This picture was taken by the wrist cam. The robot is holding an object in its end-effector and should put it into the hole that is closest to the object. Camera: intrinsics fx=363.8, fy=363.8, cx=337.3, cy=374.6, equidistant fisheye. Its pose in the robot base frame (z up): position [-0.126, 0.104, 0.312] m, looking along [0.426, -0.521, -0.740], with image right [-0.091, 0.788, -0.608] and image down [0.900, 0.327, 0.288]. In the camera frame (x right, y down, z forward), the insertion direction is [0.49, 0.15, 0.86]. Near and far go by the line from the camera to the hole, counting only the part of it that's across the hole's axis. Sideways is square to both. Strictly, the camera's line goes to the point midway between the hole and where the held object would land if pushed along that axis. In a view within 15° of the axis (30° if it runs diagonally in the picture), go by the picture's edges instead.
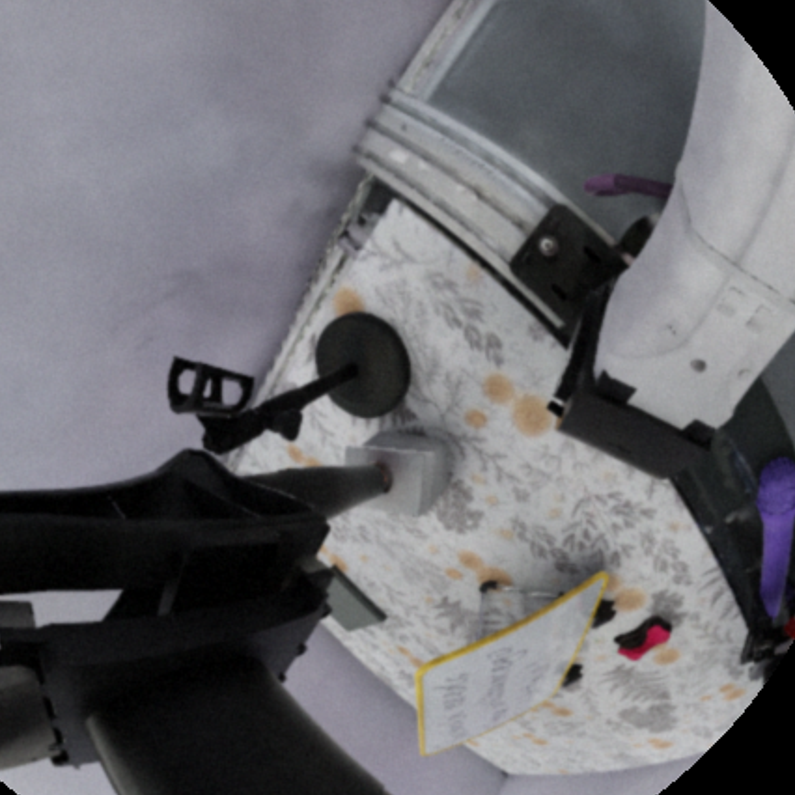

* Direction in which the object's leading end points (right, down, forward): [0.51, 0.14, 0.85]
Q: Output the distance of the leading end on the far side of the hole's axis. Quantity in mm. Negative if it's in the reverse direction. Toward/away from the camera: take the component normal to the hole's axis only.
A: 2
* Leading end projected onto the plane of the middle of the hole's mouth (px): x=374, y=480
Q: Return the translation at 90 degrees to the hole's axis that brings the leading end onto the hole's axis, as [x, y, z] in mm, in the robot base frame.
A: [-1.6, 0.8, -0.8]
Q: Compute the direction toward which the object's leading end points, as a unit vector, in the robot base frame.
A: [0.44, 0.01, -0.90]
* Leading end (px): x=373, y=480
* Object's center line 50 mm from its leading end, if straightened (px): x=347, y=487
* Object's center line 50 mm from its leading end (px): x=346, y=487
